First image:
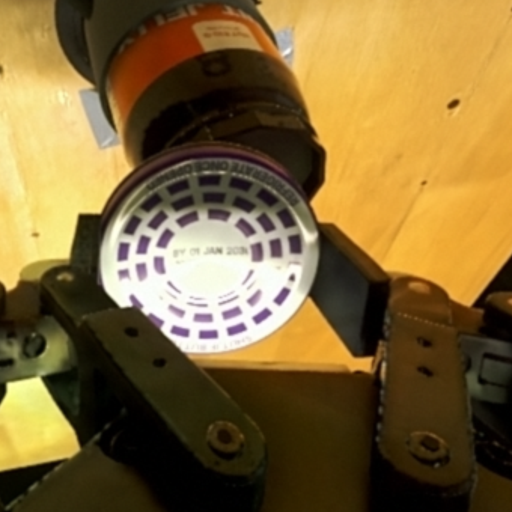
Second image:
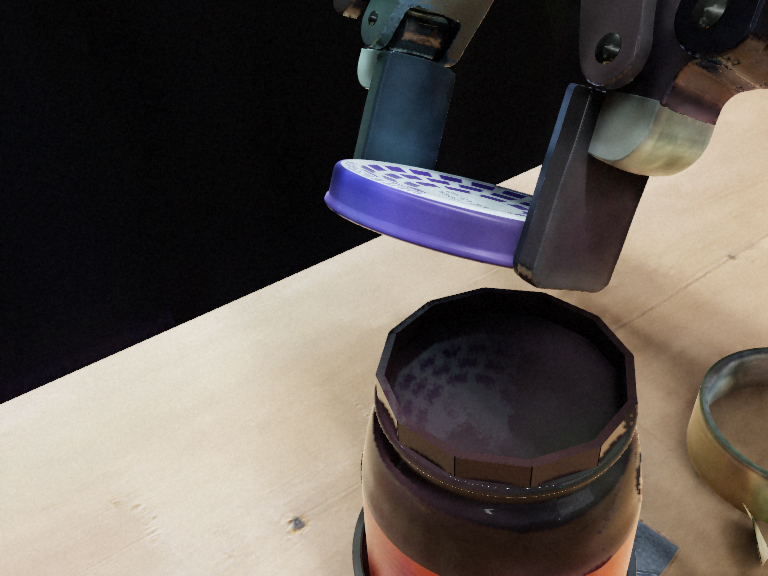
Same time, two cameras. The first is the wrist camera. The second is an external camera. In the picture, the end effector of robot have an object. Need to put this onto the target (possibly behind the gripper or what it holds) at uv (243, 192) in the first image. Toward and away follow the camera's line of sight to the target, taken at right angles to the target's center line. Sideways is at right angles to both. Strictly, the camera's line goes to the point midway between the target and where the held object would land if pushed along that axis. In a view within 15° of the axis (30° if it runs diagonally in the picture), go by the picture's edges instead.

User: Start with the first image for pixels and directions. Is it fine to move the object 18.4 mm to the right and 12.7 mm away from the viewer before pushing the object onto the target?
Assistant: Not yet. Tilt the object's back end 27° away from the viewer, pivoting on its leading end. Then make that move, and guide it straight on.
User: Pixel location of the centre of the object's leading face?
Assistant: (203, 247)
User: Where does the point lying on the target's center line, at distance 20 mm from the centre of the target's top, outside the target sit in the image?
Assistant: (265, 237)
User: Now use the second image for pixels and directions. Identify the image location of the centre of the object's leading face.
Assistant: (462, 230)
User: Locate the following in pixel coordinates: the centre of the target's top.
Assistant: (505, 364)
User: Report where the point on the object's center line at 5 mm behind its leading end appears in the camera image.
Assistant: (467, 210)
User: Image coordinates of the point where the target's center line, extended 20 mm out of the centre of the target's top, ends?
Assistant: (509, 296)
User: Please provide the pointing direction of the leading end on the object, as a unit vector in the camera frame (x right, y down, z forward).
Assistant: [-0.22, 0.94, 0.25]
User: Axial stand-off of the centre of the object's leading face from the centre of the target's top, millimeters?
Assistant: 23.9 mm
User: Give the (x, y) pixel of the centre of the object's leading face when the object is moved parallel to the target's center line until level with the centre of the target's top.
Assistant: (461, 310)
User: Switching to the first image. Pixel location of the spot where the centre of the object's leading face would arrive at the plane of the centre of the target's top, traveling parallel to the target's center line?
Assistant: (183, 191)
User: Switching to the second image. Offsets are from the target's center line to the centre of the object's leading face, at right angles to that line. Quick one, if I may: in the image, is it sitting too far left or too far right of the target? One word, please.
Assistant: left
